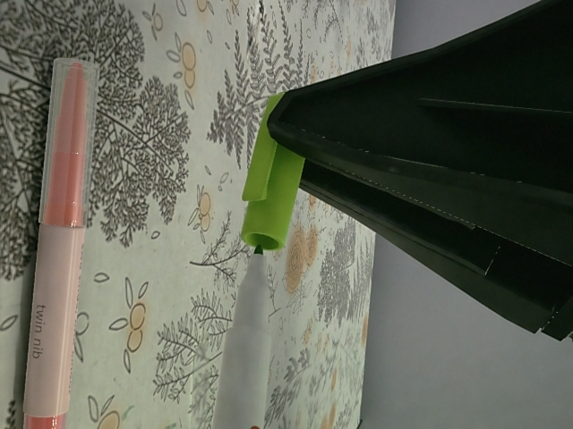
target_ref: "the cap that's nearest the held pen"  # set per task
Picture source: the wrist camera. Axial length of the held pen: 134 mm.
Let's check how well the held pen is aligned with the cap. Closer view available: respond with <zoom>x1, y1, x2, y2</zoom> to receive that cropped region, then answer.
<zoom>190, 190, 350, 350</zoom>
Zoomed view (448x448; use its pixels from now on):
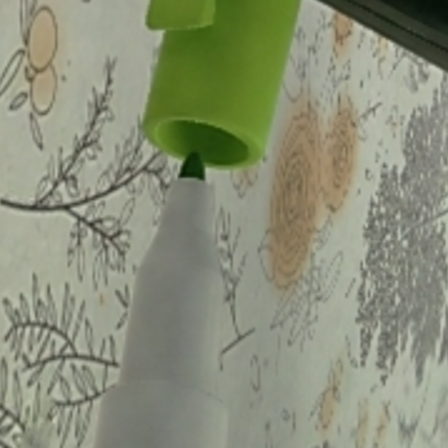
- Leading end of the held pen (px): (195, 151)
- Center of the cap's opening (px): (202, 142)
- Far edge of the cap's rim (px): (198, 159)
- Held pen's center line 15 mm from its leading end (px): (176, 308)
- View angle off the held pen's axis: 58°
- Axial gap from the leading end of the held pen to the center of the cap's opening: 1.6 mm
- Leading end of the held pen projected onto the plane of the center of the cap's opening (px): (199, 134)
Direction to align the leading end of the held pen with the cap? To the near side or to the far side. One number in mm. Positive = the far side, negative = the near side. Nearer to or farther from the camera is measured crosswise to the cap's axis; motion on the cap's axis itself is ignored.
+1.5
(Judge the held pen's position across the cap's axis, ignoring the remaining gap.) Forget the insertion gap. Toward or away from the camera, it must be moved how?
Away from the camera
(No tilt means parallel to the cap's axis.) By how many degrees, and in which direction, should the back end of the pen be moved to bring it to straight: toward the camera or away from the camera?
10°, away from the camera
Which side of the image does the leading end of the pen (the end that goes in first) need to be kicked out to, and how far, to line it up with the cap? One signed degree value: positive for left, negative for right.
-6°
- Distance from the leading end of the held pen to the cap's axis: 1.6 mm
